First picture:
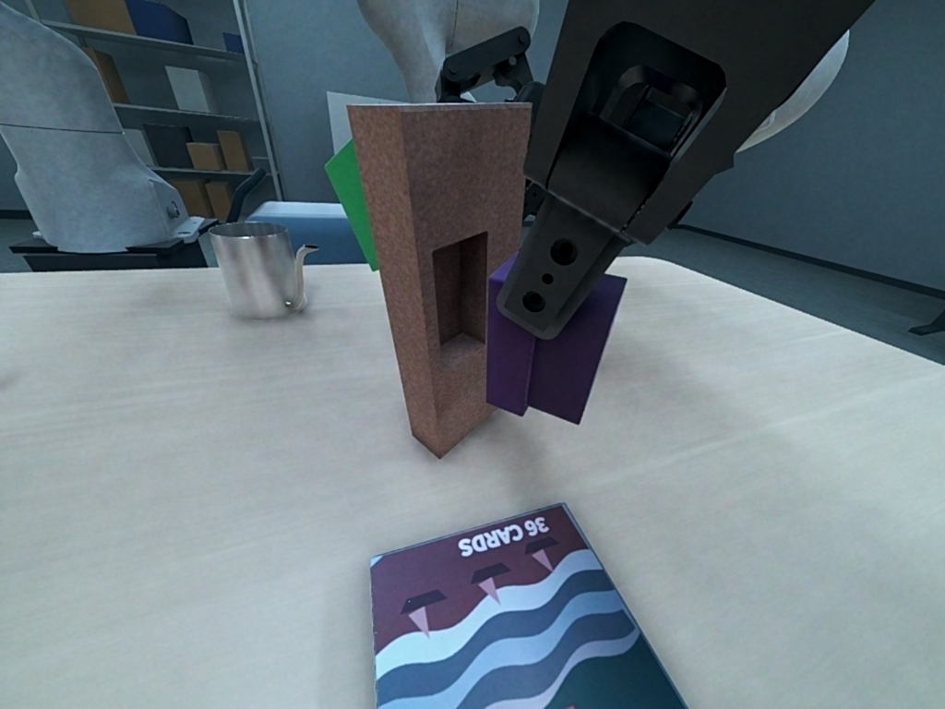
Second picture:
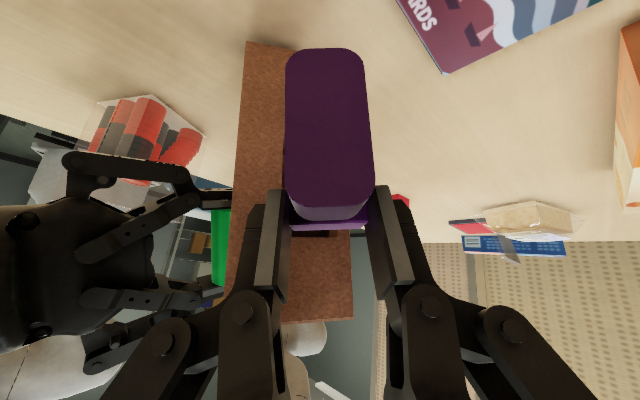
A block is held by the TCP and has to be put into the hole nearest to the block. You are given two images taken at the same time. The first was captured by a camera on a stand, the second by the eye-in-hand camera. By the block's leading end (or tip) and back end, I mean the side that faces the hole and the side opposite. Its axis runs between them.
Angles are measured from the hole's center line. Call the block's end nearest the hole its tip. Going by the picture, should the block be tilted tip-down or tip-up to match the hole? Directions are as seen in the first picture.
tip-up

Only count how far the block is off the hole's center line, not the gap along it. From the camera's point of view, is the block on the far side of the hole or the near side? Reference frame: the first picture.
The near side

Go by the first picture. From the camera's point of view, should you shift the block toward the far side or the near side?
The far side

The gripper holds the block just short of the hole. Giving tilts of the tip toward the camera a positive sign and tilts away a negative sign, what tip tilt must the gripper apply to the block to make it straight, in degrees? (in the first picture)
-11°

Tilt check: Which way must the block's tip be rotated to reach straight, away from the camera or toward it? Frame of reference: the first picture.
The tip must be rotated 11° away from the camera.

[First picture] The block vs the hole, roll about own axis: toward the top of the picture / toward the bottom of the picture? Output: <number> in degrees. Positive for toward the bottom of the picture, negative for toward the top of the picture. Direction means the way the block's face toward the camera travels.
1

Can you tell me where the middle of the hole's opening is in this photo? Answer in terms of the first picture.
[463, 307]

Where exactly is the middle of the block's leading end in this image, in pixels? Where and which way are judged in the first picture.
[503, 329]

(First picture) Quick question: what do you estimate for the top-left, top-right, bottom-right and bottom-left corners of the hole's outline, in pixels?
[431, 251], [487, 230], [485, 345], [442, 374]

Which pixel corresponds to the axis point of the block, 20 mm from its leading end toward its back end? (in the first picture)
[548, 343]

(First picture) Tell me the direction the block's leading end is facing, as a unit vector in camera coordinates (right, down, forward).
[-0.88, -0.30, 0.38]

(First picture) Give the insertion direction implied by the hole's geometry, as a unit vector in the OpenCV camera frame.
[-0.74, -0.42, 0.53]

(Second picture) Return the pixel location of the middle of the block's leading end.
[324, 167]

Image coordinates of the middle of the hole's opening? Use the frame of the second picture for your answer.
[309, 184]

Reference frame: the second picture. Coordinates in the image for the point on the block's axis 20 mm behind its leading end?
[325, 148]

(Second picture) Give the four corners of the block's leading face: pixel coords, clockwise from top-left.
[292, 114], [352, 113], [361, 228], [292, 231]

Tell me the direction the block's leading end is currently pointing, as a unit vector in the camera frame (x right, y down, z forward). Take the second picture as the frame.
[0.00, 0.27, 0.96]

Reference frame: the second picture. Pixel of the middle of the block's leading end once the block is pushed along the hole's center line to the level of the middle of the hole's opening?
[313, 184]

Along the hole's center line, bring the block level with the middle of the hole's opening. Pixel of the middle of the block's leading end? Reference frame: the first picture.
[460, 309]
